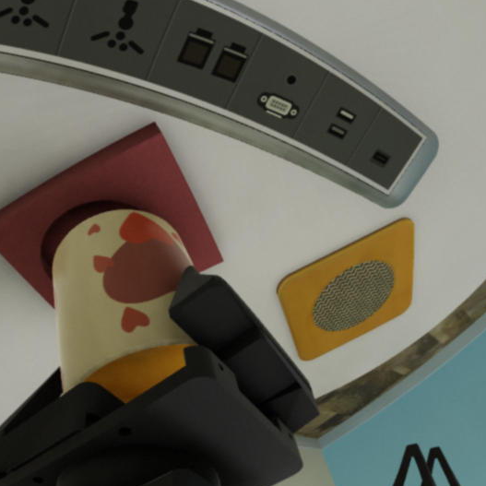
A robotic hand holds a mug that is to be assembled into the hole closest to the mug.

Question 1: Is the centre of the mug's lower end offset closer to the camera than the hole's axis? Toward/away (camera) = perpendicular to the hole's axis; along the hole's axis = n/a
yes
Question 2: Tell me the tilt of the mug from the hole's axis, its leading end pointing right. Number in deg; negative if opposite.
-1.7
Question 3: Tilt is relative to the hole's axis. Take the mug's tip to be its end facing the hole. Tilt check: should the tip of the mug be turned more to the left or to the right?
right
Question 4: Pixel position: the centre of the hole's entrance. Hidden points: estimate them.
[101, 252]
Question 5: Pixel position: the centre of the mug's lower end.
[118, 263]
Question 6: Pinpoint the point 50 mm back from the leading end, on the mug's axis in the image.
[134, 323]
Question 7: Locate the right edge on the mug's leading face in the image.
[180, 249]
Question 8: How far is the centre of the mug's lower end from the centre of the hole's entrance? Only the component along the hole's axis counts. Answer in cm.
2.7 cm
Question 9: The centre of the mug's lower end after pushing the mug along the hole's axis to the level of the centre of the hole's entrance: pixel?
[112, 237]
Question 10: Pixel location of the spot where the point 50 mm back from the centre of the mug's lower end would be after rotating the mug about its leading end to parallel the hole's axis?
[131, 323]
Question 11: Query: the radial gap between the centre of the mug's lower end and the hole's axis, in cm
1.4 cm
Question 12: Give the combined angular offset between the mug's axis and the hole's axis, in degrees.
1.8°
